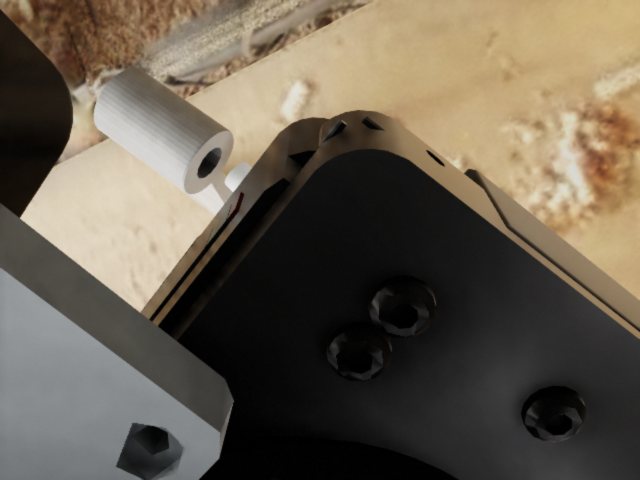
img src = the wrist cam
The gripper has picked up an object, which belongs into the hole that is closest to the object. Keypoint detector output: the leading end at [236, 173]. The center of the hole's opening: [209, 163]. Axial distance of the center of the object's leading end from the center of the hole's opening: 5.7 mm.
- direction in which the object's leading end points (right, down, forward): [-0.69, -0.69, 0.21]
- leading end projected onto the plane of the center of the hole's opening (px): [219, 161]
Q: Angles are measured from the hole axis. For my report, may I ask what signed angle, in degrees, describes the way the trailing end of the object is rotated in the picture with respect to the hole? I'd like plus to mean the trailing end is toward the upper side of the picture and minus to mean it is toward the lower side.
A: -9.5°
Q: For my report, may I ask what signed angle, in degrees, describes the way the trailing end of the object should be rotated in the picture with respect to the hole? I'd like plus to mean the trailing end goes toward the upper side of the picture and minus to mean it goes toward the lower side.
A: +9.5°
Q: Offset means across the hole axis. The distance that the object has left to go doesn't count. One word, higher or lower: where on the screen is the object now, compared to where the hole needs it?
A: higher
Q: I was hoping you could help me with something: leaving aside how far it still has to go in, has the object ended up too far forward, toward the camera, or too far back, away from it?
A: back
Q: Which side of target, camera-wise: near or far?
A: Far.
